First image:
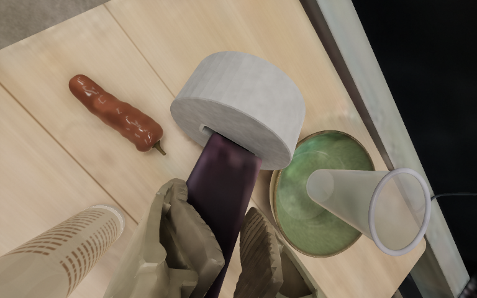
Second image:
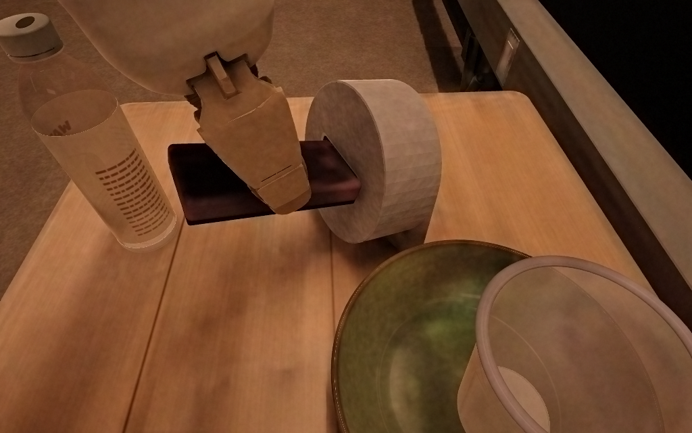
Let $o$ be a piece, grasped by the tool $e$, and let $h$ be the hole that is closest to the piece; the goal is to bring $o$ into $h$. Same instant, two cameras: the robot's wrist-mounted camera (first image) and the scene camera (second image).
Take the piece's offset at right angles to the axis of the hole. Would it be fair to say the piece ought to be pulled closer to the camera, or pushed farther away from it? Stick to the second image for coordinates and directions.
pushed
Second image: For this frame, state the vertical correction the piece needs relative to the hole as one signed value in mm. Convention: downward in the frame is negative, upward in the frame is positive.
+4.9 mm
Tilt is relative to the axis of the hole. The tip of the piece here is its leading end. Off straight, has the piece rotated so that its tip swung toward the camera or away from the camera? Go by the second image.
Away from the camera
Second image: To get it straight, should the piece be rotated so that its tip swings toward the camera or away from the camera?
Toward the camera
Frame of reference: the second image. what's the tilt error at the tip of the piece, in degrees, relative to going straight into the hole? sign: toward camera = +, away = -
-3°
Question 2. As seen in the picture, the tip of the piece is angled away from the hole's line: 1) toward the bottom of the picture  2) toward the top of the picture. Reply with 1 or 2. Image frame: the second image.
1
